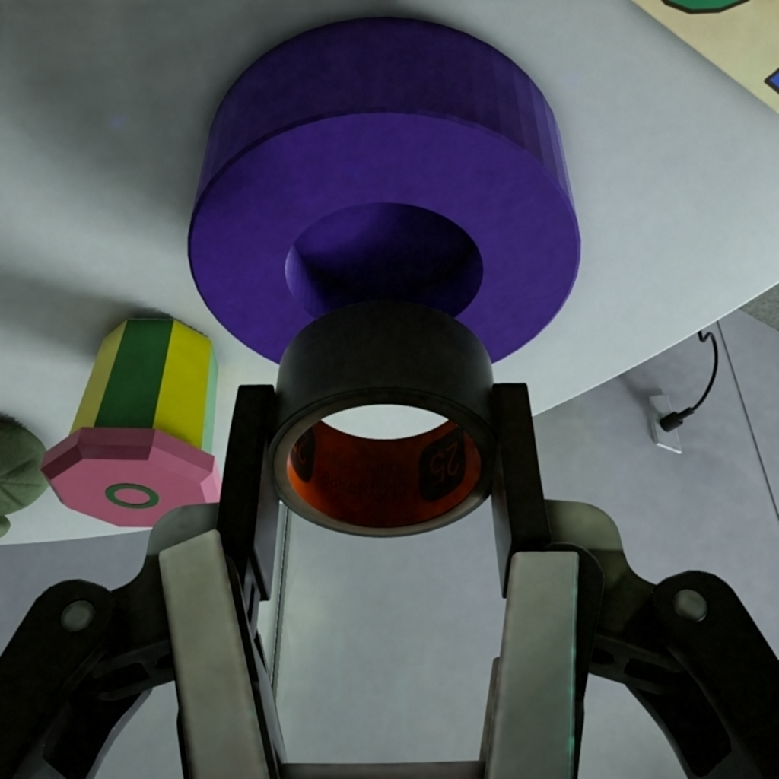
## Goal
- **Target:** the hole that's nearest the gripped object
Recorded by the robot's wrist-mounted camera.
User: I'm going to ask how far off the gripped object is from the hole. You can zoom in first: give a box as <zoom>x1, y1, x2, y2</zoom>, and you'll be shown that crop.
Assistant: <zoom>160, 110, 590, 540</zoom>
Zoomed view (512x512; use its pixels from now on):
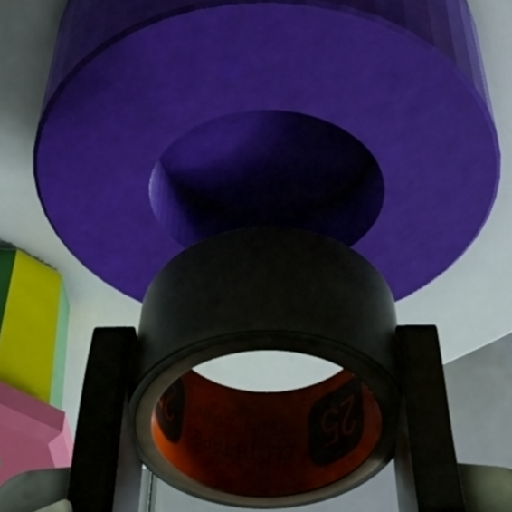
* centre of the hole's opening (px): (267, 198)
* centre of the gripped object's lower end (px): (268, 323)
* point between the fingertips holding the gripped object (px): (266, 348)
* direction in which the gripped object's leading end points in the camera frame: [0.00, -0.70, 0.71]
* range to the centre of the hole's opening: 19.2 cm
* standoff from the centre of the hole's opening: 31.6 mm
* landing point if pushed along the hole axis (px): (269, 197)
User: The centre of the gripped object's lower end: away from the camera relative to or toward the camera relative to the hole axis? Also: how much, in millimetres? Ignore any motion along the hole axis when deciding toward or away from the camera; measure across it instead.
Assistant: toward, 0.2 mm
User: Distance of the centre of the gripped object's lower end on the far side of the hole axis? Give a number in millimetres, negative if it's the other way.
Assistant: -0.2
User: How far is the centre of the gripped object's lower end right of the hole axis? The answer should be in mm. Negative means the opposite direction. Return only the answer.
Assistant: +0.4
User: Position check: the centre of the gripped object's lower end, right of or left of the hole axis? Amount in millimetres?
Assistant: right, 0.4 mm
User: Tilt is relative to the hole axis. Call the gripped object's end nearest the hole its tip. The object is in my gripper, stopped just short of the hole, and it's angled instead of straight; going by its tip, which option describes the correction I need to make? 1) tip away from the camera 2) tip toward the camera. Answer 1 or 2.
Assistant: 2
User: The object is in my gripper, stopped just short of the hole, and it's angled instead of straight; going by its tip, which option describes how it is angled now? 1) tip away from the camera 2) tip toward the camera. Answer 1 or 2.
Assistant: 1
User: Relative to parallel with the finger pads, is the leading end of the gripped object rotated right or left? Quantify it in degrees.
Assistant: 0 degrees
